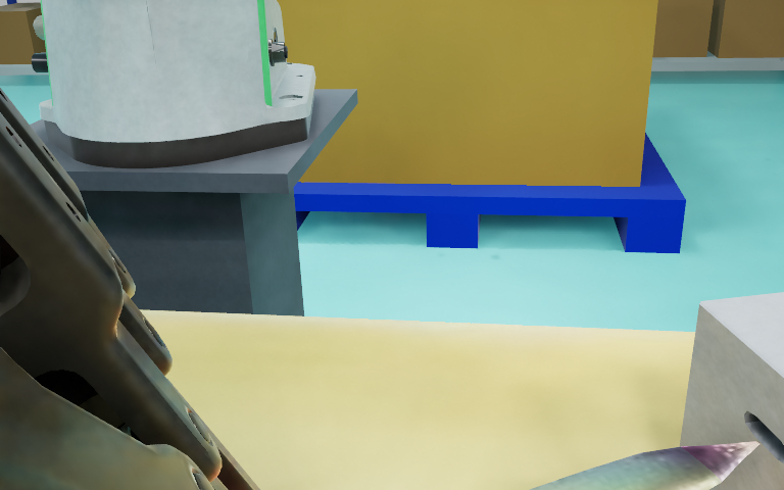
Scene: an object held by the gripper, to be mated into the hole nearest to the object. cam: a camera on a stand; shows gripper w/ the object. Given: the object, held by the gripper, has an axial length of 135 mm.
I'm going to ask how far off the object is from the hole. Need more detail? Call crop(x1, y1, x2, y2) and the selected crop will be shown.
crop(564, 270, 784, 490)
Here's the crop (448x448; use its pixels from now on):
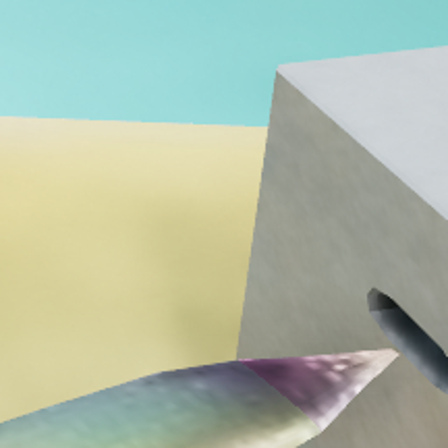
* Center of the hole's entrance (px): [412, 340]
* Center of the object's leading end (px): [395, 351]
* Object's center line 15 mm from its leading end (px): [275, 394]
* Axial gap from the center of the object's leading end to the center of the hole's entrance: 2 mm
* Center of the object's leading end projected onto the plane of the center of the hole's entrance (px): [411, 349]
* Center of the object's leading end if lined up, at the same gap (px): [396, 343]
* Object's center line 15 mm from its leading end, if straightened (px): [254, 371]

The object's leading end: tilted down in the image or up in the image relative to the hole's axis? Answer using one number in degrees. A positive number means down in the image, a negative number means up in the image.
-9

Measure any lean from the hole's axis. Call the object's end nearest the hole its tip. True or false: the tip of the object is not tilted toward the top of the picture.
False

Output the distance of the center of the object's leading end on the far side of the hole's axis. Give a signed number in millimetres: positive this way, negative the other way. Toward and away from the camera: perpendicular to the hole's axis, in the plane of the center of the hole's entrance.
1

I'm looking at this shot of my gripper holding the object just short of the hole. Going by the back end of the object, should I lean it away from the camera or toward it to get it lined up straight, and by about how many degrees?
Away from the camera, 9°

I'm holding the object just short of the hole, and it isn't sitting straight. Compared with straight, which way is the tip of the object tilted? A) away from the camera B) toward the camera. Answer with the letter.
A
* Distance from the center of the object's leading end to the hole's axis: 1 mm
